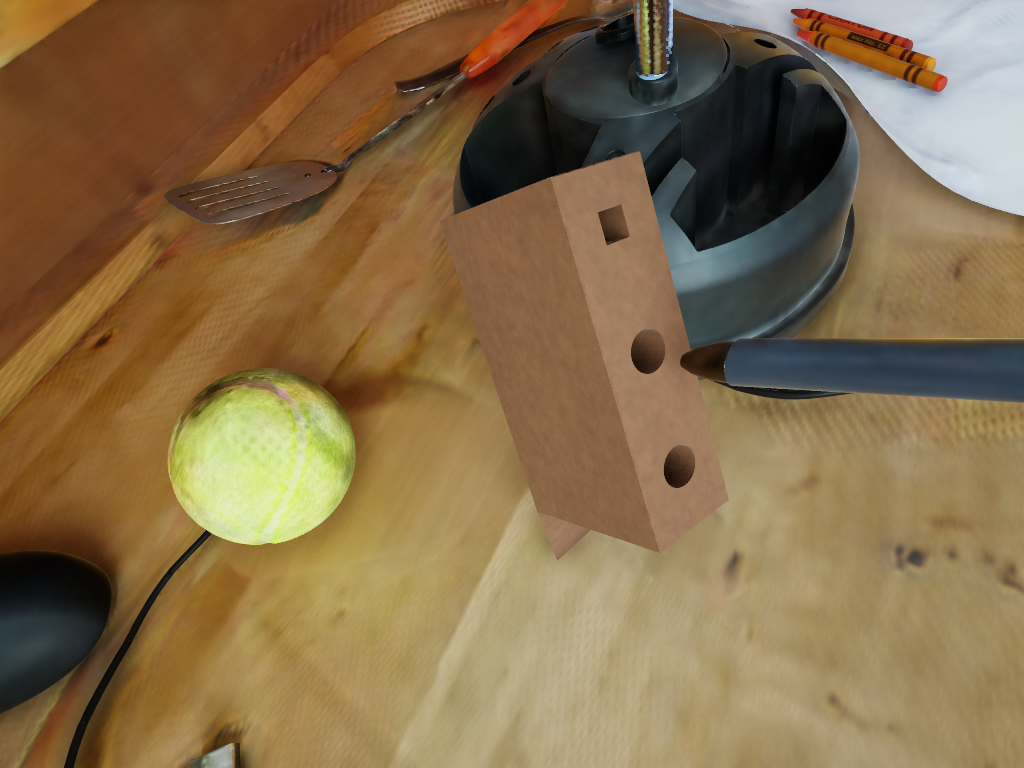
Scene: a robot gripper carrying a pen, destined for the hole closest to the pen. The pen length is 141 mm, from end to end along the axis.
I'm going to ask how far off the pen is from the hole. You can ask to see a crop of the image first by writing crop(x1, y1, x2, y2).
crop(630, 230, 920, 520)
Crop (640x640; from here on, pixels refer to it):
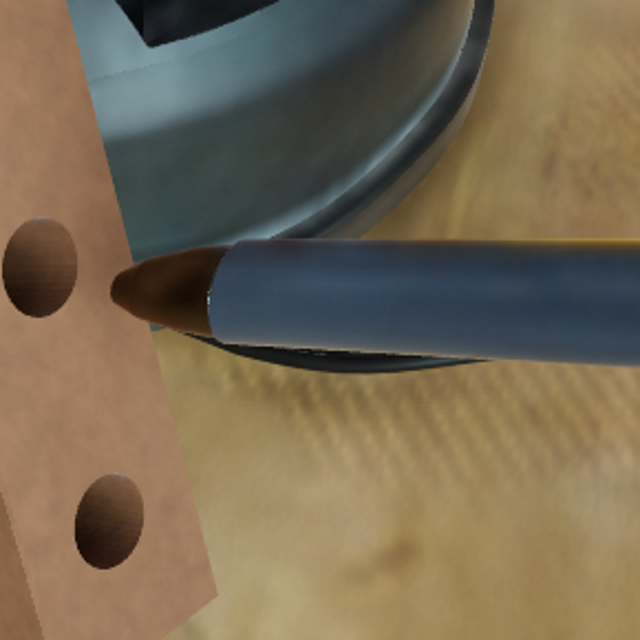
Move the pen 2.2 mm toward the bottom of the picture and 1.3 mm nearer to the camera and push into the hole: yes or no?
No. That move goes the wrong way. Swing the pen's tail end 9° nearer to the camera, pivoting on its leading end. Shift the pen 2.2 mm toward the top of the picture and 1.3 mm nearer to the camera. Then push it straight in.
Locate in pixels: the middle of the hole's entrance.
(40, 267)
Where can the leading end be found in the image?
(117, 289)
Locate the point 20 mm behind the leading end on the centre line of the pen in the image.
(318, 295)
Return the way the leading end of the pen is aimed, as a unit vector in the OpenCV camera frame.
[-0.68, -0.05, 0.74]
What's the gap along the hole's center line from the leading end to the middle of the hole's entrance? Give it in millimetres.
8.9 mm
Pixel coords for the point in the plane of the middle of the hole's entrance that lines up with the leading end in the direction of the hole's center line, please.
(49, 289)
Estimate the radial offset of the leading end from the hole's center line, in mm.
2.6
